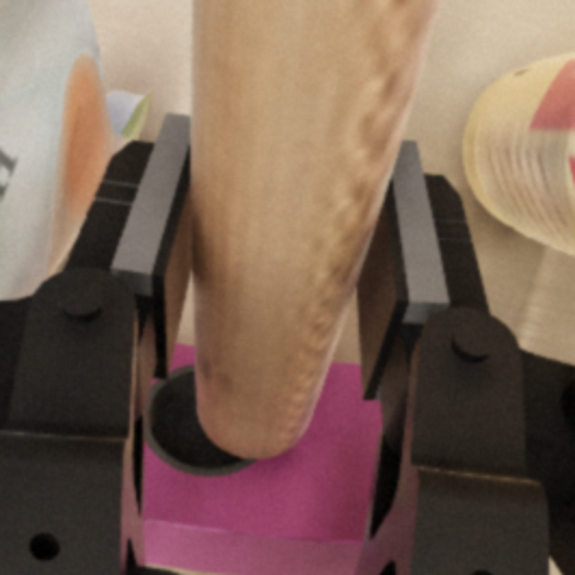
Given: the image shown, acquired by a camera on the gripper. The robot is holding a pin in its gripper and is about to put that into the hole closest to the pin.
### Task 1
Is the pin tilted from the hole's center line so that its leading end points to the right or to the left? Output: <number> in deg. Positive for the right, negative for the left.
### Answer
1
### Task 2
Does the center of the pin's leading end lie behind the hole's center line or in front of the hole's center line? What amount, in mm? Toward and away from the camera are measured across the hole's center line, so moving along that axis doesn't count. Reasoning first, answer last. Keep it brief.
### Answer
Leading end at [254, 408], hole at [207, 417]
Gap along the axis ≈ 5.0 mm
Pushed straight in, it lands at [252, 418]
Its miss has a component of 3.7 px away from the viewer
Scale that way ≈ 3.36 px/mm
Offset = 3.7 / 3.36 = 1.1 mm
Answer: 1.1 mm behind
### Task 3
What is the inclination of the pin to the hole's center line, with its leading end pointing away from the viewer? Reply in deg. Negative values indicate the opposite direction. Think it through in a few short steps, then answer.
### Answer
If it were straight, the pin would be seen about 32° from end-on
It's seen about 22° from end-on
Its tail end leans 32 - 22 = 10° toward the viewer, so its leading end points away from the viewer
Answer: 10
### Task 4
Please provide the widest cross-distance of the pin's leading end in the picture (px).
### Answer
114
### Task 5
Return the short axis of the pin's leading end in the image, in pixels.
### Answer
101
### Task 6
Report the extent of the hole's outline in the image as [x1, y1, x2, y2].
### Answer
[148, 370, 267, 468]
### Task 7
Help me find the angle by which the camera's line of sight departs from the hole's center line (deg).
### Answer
31
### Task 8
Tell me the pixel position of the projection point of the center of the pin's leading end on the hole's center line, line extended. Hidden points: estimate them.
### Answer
[208, 406]
